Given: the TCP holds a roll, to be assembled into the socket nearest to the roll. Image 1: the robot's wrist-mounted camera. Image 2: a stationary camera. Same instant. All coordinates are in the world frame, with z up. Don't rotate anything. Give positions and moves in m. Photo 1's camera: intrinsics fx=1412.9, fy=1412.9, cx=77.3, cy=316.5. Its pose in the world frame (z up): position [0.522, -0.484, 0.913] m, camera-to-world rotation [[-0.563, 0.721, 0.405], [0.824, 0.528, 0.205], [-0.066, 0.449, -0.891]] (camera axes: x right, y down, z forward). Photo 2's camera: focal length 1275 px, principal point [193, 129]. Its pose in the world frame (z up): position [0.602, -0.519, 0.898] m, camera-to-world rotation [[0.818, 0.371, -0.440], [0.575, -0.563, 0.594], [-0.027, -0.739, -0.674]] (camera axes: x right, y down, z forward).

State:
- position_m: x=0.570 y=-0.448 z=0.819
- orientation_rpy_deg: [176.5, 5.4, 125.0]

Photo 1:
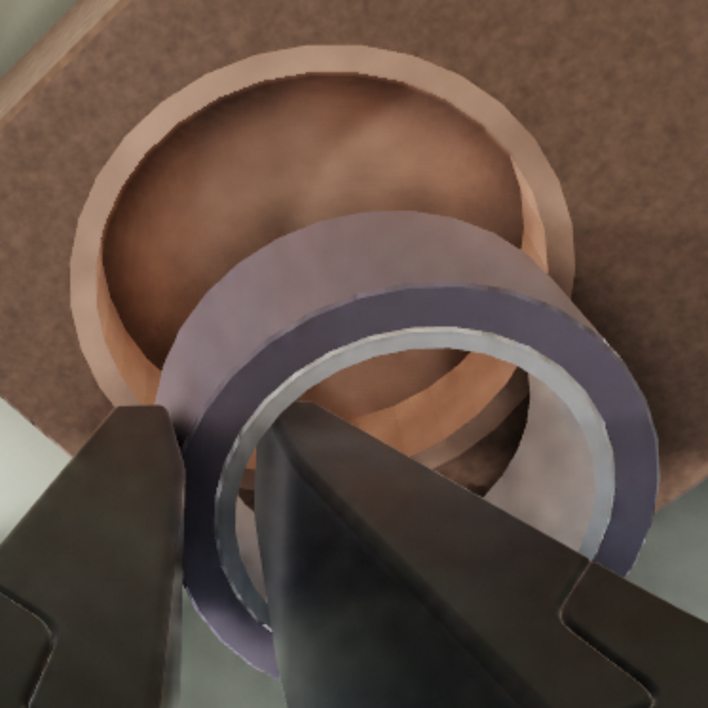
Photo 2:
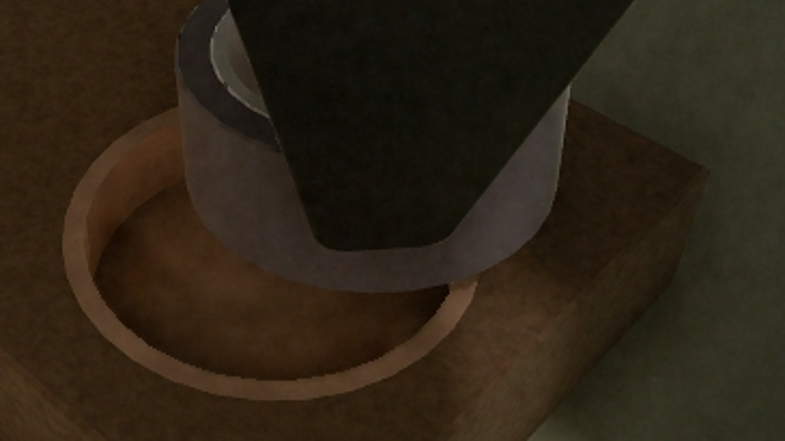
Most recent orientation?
[176.5, 5.4, 125.0]

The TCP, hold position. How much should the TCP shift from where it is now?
x=0.000 y=0.000 z=0.000

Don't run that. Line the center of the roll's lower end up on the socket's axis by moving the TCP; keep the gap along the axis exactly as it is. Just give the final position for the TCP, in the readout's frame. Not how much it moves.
x=0.565 y=-0.458 z=0.819
